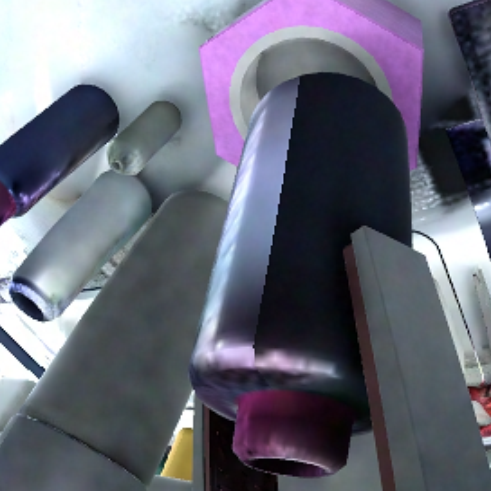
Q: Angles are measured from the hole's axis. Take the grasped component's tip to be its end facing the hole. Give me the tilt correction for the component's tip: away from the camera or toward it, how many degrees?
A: Away from the camera, 5°
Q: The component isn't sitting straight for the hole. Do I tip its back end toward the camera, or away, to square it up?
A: Toward
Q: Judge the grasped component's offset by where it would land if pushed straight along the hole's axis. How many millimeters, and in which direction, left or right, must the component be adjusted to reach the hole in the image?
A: 10.1 mm, left
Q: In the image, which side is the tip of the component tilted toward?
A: Left
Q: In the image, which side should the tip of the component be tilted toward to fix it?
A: Right
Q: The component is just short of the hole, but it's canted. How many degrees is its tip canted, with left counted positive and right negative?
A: +9°
